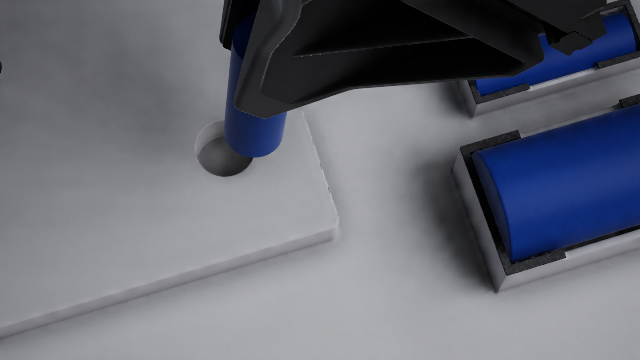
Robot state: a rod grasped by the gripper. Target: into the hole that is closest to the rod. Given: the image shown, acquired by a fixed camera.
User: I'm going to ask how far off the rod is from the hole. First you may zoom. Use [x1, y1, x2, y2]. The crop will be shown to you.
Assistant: [160, 70, 370, 280]
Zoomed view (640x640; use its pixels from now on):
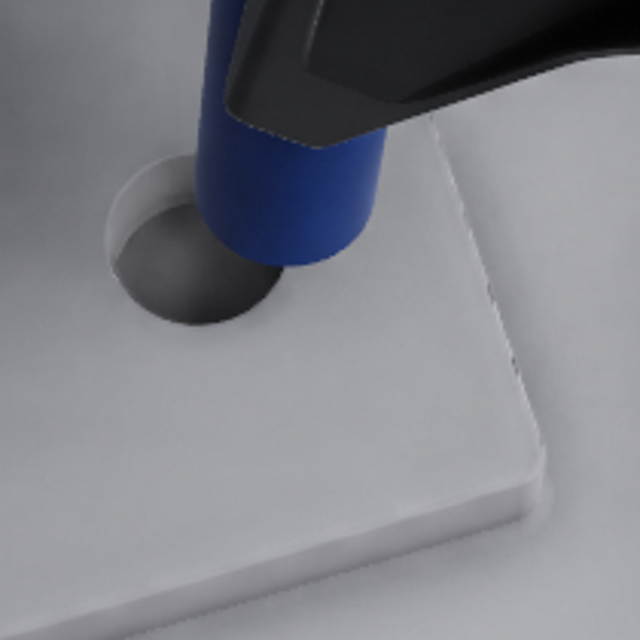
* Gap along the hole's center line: 24.6 mm
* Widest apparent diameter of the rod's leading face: 183 px
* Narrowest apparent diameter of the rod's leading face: 161 px
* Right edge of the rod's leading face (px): (375,187)
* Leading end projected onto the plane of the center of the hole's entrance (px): (285,277)
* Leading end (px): (284,187)
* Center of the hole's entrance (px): (197,238)

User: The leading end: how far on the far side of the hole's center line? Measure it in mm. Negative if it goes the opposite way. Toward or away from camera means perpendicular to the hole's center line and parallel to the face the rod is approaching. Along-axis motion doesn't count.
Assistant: -4.2

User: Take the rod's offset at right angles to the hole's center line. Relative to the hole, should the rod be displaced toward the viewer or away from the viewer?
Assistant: Away from the viewer

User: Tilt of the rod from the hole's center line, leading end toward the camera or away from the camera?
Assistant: Toward

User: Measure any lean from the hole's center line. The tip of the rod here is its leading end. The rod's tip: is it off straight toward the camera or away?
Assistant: Toward, by 7°.

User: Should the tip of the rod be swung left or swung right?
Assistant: It should be swung right.

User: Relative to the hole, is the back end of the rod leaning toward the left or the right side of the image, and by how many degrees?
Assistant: Toward the right side, 4 degrees
